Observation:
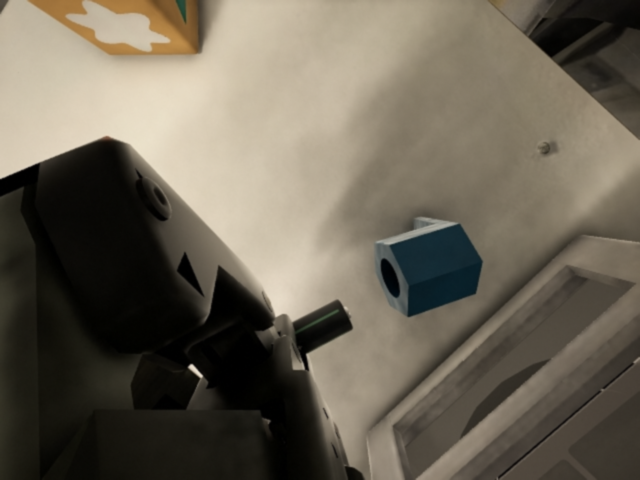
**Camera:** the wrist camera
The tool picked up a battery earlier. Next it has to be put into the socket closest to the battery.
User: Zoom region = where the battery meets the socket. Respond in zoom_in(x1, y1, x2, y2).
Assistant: zoom_in(240, 230, 440, 430)
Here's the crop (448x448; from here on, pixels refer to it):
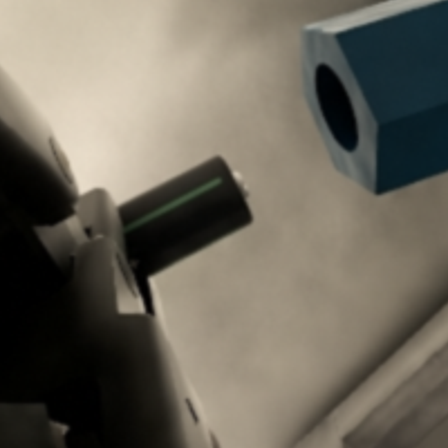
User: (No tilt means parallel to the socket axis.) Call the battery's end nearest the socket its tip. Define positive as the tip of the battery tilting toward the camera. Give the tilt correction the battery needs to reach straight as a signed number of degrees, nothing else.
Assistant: -7
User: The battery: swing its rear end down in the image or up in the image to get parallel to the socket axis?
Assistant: up
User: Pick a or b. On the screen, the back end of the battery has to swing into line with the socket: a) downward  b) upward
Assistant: b
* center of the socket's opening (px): (335, 107)
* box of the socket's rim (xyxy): [314, 63, 358, 152]
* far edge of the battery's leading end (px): (241, 182)
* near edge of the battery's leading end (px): (246, 184)
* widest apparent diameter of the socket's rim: 94 px
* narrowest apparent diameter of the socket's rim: 31 px
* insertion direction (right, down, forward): [0.95, -0.28, 0.16]
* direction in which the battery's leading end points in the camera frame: [0.90, -0.44, 0.07]
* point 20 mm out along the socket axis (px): (239, 138)
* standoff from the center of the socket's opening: 22.1 mm
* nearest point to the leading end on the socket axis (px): (229, 141)
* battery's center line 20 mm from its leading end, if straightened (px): (141, 217)
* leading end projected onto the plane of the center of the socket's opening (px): (350, 147)
